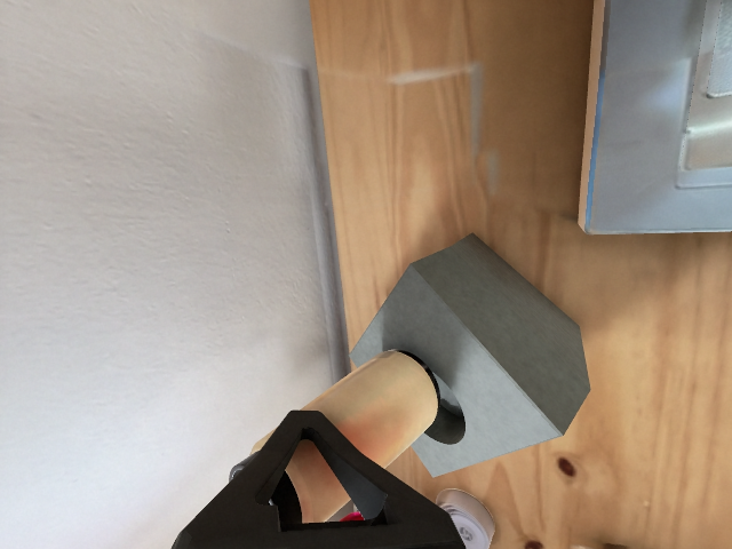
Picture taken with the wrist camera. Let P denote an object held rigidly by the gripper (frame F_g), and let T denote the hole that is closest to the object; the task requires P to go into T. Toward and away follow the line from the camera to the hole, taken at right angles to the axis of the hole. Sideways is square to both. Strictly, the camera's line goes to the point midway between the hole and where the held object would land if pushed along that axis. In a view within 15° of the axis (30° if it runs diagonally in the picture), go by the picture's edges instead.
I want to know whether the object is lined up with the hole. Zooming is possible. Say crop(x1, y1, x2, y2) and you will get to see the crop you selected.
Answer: crop(200, 259, 490, 549)
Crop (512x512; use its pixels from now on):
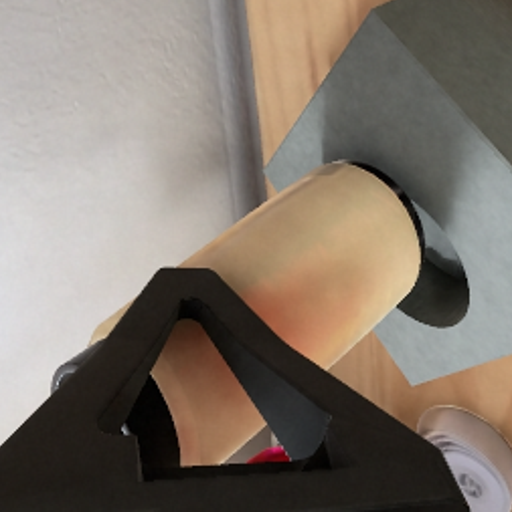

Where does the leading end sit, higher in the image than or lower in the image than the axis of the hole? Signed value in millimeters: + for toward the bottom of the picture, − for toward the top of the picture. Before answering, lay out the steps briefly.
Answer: Leading end at (360, 226), hole at (401, 256)
Gap along the axis ≈ 9.2 mm
Pushed straight in, it lands at (376, 214)
Its miss has a component of 47.8 px toward the top of the picture
Scale that way ≈ 2.8 px/mm
Offset = 47.8 / 2.8 = 17.1 mm
=> -17.1

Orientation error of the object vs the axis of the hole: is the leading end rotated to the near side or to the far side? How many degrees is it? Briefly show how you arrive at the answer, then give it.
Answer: If it were straight, the object would be seen about 57° from end-on
It's seen about 41° from end-on
Its tail end leans 57 - 41 = 16° to the near side, so its leading end points to the far side
=> far side, 16°

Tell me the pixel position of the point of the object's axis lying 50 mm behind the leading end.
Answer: (277, 294)

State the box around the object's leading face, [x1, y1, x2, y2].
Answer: [305, 159, 425, 294]

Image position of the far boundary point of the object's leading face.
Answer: (324, 259)

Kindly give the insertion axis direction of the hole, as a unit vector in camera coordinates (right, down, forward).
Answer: [0.74, -0.30, 0.60]

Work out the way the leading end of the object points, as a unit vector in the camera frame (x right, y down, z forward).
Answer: [0.61, -0.14, 0.78]

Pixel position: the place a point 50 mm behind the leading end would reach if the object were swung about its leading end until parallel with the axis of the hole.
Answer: (257, 306)
